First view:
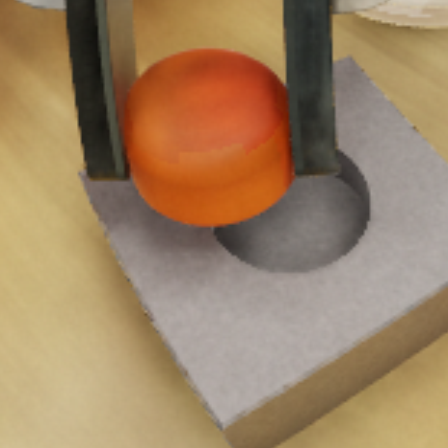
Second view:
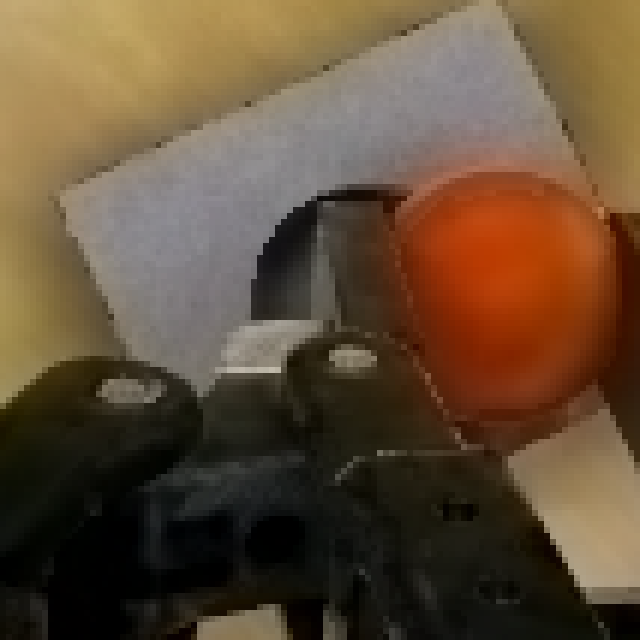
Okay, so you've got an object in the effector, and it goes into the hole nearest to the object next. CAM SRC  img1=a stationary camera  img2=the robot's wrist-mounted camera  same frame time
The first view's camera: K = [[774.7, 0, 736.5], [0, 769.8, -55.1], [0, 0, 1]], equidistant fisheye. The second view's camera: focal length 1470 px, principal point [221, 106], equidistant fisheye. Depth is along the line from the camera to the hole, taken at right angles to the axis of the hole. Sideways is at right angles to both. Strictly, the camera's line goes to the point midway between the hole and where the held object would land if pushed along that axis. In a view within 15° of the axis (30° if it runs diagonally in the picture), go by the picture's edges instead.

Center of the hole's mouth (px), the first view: [287, 199]
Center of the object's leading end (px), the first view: [215, 160]
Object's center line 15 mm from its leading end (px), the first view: [201, 90]
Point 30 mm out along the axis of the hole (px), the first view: [272, 83]
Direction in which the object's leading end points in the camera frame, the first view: [-0.25, 0.87, 0.42]
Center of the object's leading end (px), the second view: [484, 290]
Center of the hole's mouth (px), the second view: [372, 302]
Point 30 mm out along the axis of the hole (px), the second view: [410, 298]
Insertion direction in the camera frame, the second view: [-0.03, 0.15, 0.99]
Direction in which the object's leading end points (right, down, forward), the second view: [-0.05, 0.03, 1.00]
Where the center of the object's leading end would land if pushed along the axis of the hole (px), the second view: [461, 293]
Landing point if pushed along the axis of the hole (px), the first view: [226, 209]
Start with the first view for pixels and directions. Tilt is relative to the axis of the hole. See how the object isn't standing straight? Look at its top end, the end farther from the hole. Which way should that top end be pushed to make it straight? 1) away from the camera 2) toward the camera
2
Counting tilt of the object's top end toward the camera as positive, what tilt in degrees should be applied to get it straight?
7°
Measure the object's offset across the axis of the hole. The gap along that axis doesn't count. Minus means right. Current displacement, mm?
12 mm
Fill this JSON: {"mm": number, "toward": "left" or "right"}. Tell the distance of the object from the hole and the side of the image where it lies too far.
{"mm": 12, "toward": "left"}
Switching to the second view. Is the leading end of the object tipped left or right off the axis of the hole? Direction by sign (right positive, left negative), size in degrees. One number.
-1
